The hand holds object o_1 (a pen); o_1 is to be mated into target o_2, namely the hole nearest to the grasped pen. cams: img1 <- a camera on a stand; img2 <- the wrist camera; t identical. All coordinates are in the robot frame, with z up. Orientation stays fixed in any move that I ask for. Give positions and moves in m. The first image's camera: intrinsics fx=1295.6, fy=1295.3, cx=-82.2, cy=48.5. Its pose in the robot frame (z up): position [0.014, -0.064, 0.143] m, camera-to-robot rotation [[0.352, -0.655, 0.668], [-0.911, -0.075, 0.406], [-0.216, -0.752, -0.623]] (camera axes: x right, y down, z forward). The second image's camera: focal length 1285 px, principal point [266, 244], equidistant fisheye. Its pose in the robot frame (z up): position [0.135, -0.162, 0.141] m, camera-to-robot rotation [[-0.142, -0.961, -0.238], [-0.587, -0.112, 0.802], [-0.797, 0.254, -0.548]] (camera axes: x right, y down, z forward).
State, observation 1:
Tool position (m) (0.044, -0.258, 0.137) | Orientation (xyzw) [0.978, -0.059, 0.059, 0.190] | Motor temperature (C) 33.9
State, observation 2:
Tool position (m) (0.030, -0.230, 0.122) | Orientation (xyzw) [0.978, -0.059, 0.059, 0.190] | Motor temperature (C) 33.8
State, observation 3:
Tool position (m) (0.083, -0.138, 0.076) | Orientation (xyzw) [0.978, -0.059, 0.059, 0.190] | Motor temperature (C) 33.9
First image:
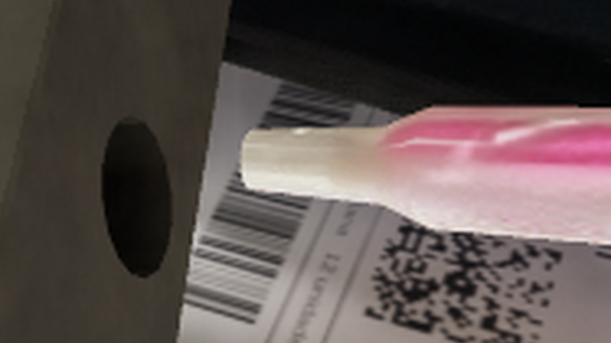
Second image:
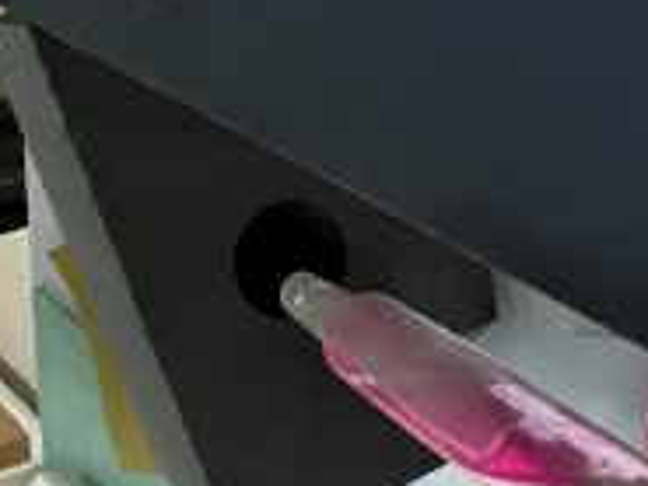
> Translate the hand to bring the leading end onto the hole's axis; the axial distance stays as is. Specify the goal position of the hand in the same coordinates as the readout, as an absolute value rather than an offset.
(0.083, -0.139, 0.072)
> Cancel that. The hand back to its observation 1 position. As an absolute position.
(0.044, -0.258, 0.137)
